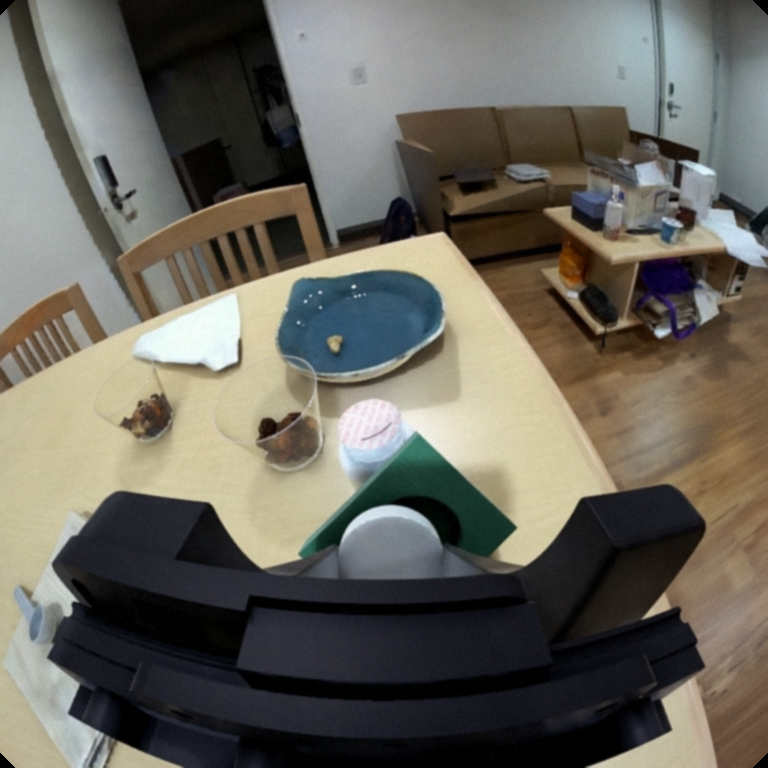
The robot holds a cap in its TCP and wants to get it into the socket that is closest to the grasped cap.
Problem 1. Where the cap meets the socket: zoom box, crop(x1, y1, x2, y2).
crop(280, 420, 530, 670)
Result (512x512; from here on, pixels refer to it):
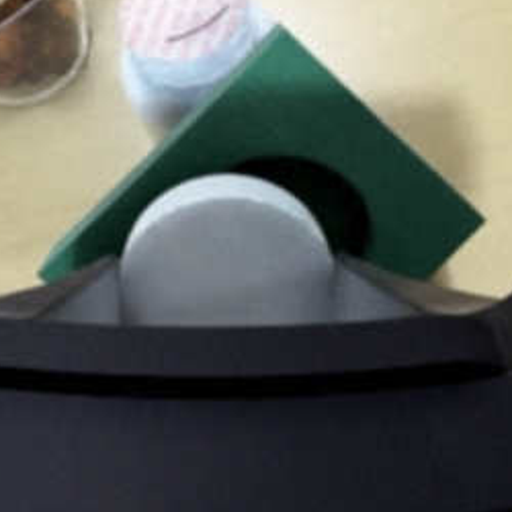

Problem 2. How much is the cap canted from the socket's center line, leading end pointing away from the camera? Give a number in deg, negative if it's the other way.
3

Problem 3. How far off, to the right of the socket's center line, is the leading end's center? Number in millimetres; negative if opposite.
-11.4

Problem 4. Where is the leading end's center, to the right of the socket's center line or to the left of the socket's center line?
Left

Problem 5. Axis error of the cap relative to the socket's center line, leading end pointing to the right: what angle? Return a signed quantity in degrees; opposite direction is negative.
-1
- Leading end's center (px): (226, 271)
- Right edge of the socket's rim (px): (375, 239)
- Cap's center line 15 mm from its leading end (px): (227, 297)
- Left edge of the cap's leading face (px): (124, 276)
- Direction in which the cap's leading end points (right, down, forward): [0.00, 0.09, 1.00]
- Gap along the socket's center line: 11.3 mm
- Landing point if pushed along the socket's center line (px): (226, 251)
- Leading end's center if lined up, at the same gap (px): (279, 268)
